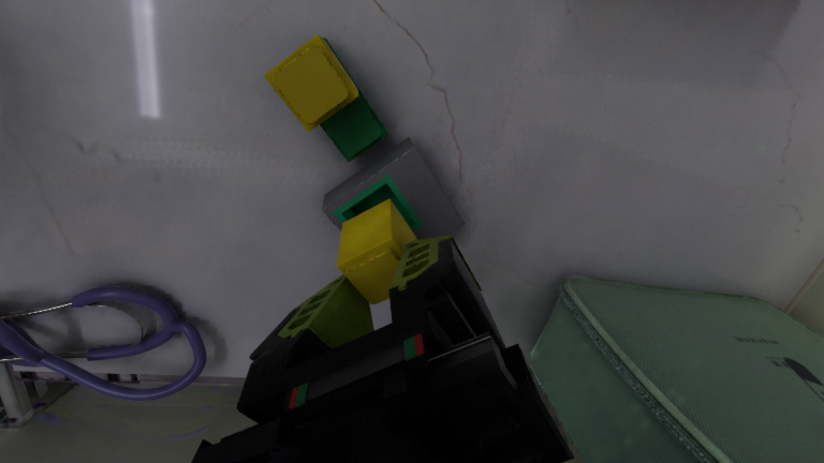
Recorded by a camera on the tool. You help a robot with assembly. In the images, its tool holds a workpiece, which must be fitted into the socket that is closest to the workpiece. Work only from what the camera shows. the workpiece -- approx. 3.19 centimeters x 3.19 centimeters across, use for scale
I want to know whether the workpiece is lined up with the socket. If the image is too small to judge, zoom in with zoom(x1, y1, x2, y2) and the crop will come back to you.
zoom(270, 130, 460, 320)
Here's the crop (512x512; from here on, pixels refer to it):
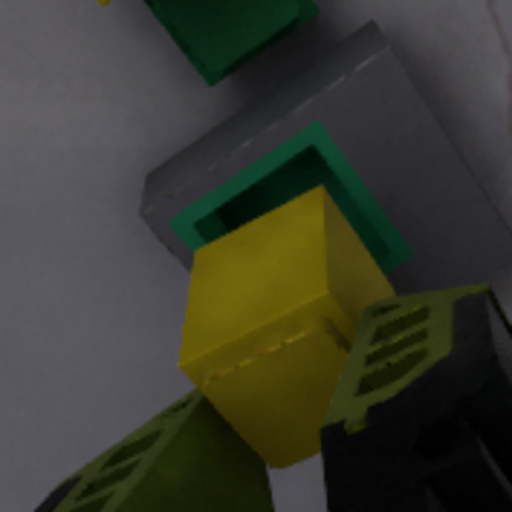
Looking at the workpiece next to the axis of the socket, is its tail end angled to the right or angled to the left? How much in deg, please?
left, 5.1°
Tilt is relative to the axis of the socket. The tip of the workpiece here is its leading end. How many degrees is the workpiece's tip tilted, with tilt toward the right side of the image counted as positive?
5.1°
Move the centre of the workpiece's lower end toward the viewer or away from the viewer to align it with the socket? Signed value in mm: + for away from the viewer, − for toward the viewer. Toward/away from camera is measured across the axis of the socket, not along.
5.0
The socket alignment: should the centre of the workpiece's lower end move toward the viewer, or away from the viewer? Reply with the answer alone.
away
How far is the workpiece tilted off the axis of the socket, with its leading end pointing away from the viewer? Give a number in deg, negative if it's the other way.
-7.8
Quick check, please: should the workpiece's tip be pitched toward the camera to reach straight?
No
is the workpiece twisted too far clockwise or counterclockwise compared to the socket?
clockwise
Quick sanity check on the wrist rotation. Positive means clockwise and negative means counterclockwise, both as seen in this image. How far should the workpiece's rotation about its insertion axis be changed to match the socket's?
-3.1°
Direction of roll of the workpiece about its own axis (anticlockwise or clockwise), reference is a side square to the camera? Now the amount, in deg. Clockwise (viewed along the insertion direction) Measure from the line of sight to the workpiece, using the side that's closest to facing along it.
anticlockwise, 31.1°
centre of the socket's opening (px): (294, 239)
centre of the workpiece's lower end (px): (296, 271)
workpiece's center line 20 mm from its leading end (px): (297, 326)
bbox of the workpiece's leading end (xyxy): [193, 183, 394, 349]
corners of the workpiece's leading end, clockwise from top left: (193, 251), (322, 183), (394, 290), (273, 349)
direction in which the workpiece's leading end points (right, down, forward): [-0.08, -0.56, 0.82]
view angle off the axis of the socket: 24.1°
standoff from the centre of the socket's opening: 28.4 mm
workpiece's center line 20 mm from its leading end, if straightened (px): (304, 313)
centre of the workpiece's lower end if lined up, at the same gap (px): (303, 290)
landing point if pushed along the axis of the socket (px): (288, 221)
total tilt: 9.3°
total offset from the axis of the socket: 5.1 mm
